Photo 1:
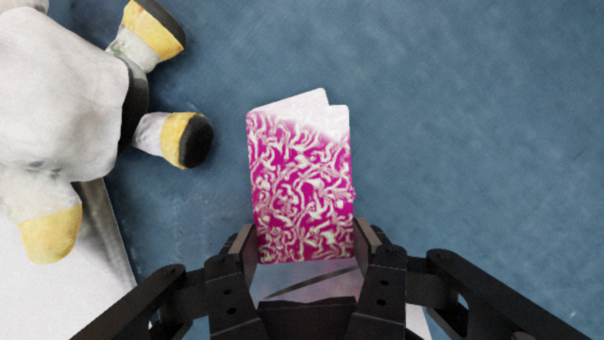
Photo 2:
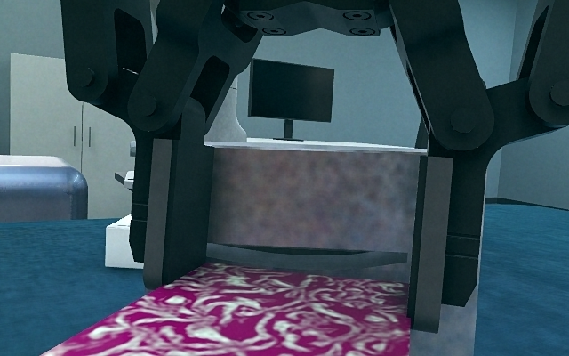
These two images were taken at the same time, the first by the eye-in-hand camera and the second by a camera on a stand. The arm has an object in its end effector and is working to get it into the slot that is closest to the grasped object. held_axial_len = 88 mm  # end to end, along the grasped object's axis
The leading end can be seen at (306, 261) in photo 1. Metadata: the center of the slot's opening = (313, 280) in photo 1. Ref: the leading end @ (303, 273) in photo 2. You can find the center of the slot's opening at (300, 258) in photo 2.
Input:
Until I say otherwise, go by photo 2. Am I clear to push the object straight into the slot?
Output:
Not yet. Swing the object's tail end 15 deg right and 3 deg farther from the camera, pivoting on its leading end. Then push it straight in.
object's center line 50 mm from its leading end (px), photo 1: (301, 175)
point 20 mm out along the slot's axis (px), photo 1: (302, 249)
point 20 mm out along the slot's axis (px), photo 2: (303, 278)
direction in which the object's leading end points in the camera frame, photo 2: [0.26, -0.09, 0.96]
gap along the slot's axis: 12.2 mm
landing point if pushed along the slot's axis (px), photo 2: (301, 261)
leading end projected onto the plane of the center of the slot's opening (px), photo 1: (313, 280)
